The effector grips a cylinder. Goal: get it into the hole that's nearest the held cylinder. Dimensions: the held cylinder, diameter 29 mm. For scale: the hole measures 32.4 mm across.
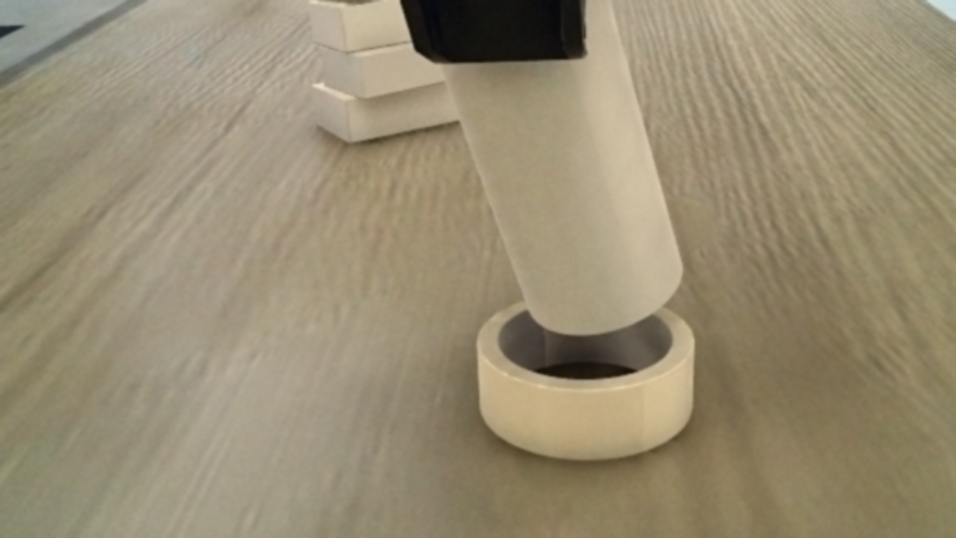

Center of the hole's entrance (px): [584, 336]
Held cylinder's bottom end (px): [604, 285]
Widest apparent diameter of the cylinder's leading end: 159 px
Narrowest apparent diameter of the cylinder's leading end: 89 px
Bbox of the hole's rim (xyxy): [498, 299, 672, 378]
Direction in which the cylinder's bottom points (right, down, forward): [0.31, 0.80, 0.52]
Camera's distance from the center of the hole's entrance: 21.8 cm
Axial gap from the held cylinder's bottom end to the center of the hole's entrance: 11.6 mm
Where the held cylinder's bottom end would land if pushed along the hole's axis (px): [604, 341]
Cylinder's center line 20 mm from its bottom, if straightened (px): [604, 182]
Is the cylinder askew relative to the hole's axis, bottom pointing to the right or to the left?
Right
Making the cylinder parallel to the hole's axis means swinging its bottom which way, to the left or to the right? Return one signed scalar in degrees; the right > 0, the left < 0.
-15
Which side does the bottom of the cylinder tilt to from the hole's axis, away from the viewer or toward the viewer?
Away
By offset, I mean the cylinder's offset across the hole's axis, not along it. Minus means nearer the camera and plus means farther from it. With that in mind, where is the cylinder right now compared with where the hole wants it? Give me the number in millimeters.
-2.2 mm
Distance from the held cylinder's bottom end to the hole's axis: 4.3 mm
